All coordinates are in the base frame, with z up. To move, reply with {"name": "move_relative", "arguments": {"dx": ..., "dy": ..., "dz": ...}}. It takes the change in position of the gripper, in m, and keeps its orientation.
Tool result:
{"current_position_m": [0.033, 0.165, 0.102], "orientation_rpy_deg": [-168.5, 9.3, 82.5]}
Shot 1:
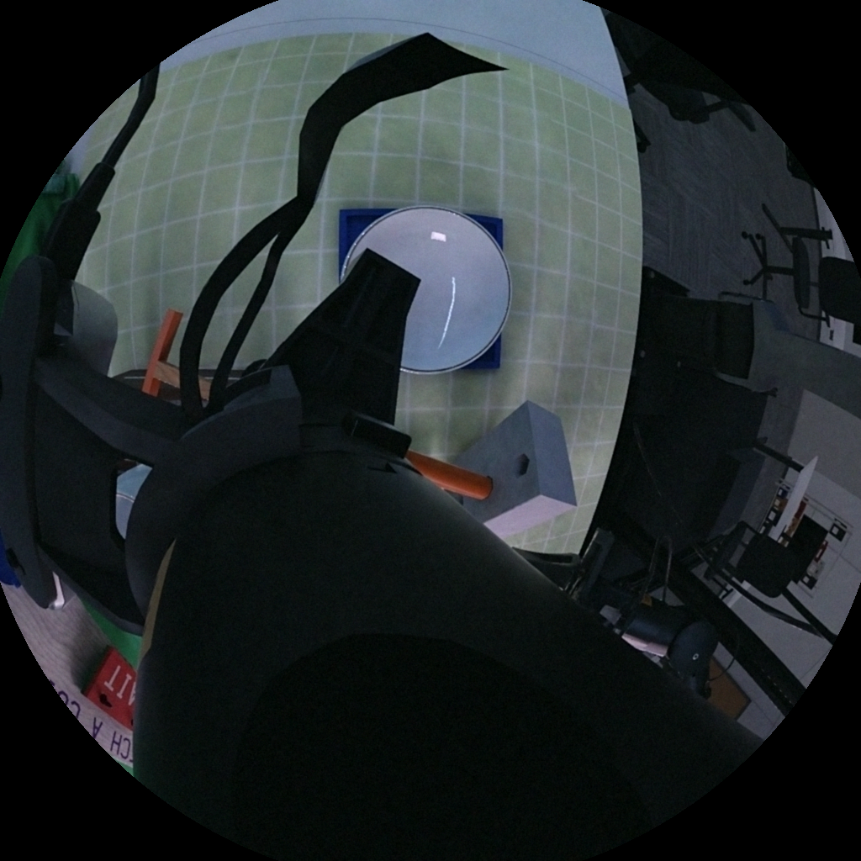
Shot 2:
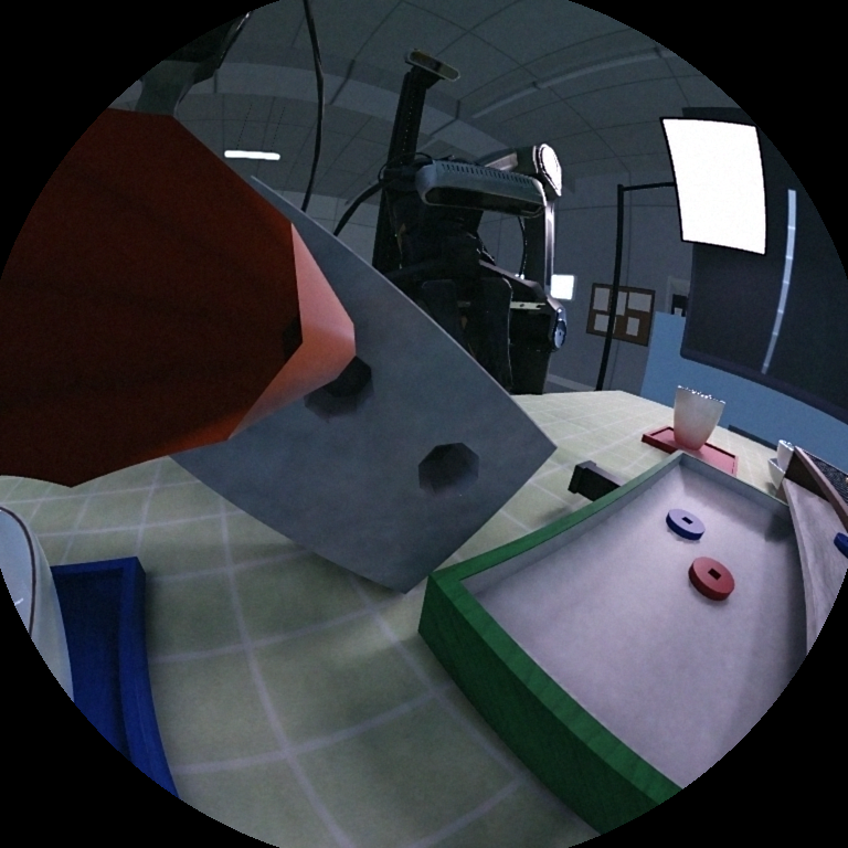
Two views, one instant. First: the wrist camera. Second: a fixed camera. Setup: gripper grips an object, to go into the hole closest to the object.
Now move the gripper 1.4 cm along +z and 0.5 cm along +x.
{"name": "move_relative", "arguments": {"dx": 0.005, "dy": 0.000, "dz": 0.014}}

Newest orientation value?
[-168.5, 9.3, 82.5]
